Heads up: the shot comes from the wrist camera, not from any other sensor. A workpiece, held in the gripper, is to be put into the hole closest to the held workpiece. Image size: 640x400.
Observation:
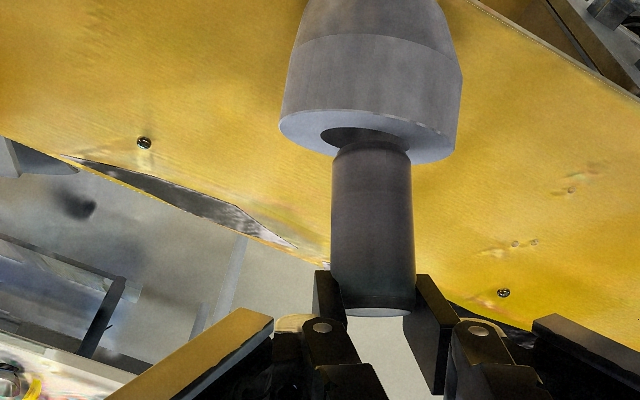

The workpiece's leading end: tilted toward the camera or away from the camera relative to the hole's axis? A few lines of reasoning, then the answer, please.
If it were straight, the workpiece would be seen about 75° from end-on
It's seen about 65° from end-on
Its back end leans 75 - 65 = 10° toward the camera, so its leading end points away from the camera
So: away
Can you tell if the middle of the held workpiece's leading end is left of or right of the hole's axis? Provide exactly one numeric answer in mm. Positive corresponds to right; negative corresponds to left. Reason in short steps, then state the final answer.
Leading end at [370, 155], hole at [364, 142]
Gap along the axis ≈ 5.0 mm
Pushed straight in, it lands at [372, 141]
Its miss has a component of 8.0 px right
Scale that way ≈ 2.85 px/mm
Offset = 8.0 / 2.85 = 2.8 mm
So: 2.8
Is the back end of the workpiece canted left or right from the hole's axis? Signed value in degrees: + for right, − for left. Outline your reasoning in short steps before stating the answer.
Leading end at [370, 155]
50 mm back along its center line: [373, 299]
If it were straight, that would be at [350, 299]
The difference has a component of 22.2 px right
At about 3.1 px/mm, that's 22.2 / 3.1 = 7.2 mm
Its back end leans asin(7.2 / 50) = 8° that way, so its leading end points left
So: 8
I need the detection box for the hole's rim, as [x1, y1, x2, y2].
[320, 127, 409, 154]
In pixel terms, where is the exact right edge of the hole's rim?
[409, 148]
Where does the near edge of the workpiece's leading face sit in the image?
[372, 139]
